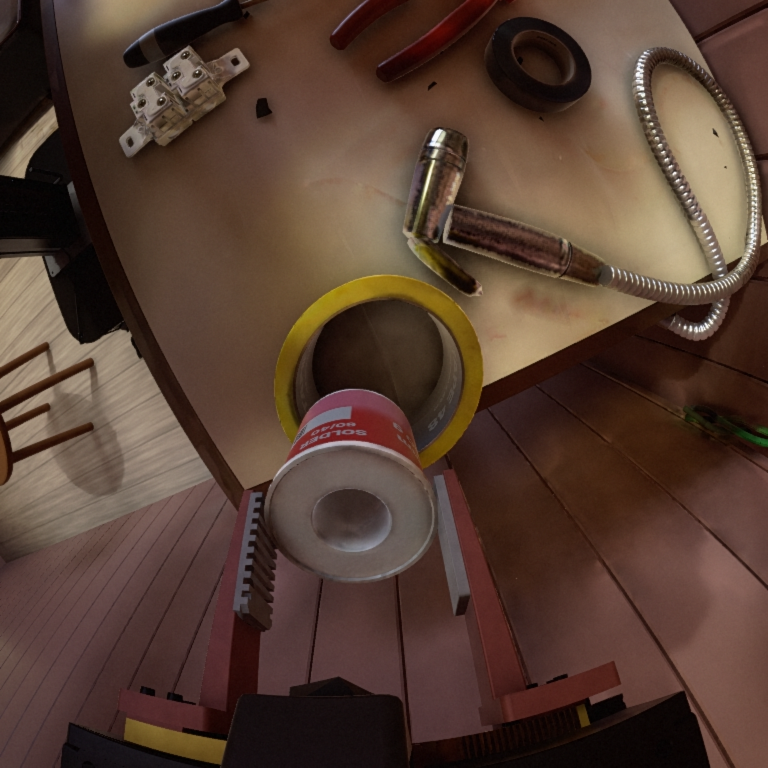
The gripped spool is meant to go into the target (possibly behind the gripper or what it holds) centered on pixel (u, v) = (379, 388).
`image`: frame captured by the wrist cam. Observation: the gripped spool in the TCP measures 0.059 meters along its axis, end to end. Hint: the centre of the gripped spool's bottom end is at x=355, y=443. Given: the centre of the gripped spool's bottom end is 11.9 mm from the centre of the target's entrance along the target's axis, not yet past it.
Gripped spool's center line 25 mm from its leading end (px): x=353, y=471
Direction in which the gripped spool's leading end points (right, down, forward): [-0.04, -0.29, 0.96]
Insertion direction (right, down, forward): [-0.02, -0.29, 0.96]
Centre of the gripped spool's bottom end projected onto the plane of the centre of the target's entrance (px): x=356, y=432
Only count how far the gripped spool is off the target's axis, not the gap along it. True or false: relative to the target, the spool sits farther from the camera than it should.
True
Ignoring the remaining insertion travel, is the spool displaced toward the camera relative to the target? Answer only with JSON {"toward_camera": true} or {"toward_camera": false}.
{"toward_camera": false}
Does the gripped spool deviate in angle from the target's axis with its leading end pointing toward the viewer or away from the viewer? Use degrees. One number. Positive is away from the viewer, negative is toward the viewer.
0
